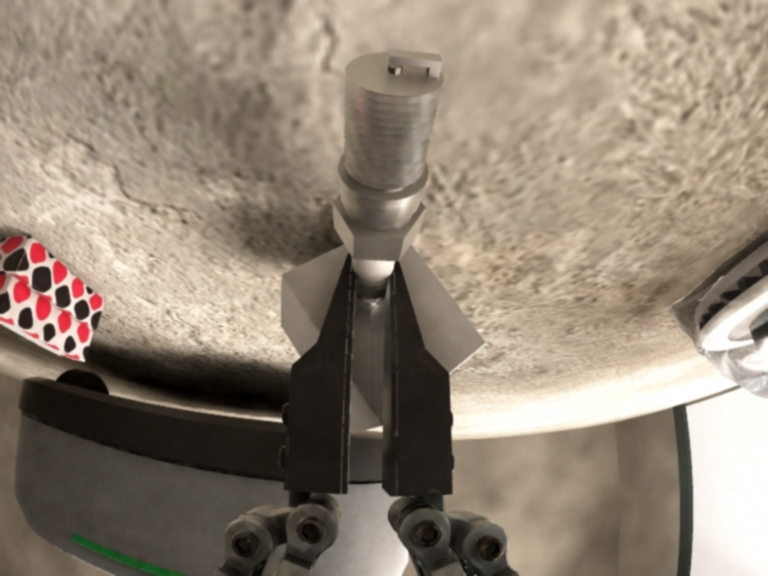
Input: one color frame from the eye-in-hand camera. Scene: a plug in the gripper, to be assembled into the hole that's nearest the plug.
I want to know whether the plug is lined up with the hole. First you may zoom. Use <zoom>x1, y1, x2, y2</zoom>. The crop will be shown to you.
<zoom>270, 180, 480, 390</zoom>
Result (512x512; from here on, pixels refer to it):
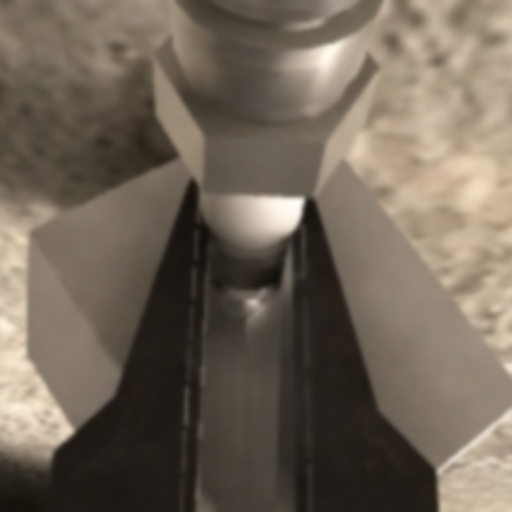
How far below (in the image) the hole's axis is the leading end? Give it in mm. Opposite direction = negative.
-3.5
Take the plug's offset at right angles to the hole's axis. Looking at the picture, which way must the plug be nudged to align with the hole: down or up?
Down
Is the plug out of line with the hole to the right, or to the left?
left
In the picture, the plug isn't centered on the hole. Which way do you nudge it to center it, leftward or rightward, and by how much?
Rightward, 8.7 mm
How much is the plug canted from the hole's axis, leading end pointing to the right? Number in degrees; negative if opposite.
+11
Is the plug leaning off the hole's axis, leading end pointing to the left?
No
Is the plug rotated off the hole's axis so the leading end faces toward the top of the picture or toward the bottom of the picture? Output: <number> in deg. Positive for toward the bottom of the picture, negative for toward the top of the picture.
+1
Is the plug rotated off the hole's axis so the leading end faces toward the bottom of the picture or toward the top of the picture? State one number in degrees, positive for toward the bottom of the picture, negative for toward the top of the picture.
+1
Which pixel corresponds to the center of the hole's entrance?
(302, 338)
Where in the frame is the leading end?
(241, 296)
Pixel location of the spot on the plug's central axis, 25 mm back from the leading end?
(253, 187)
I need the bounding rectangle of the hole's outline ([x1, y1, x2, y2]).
[244, 285, 357, 394]
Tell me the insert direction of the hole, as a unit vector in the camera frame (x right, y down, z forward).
[-0.27, 0.43, 0.86]
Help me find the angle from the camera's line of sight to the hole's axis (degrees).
27
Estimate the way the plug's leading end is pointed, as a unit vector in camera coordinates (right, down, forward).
[-0.08, 0.47, 0.88]
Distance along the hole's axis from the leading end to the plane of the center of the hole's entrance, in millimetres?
2.9 mm
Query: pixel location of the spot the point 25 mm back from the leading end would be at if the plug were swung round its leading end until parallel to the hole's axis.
(299, 196)
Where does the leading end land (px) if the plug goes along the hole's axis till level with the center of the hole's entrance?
(236, 306)
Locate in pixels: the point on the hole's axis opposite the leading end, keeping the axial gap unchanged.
(309, 330)
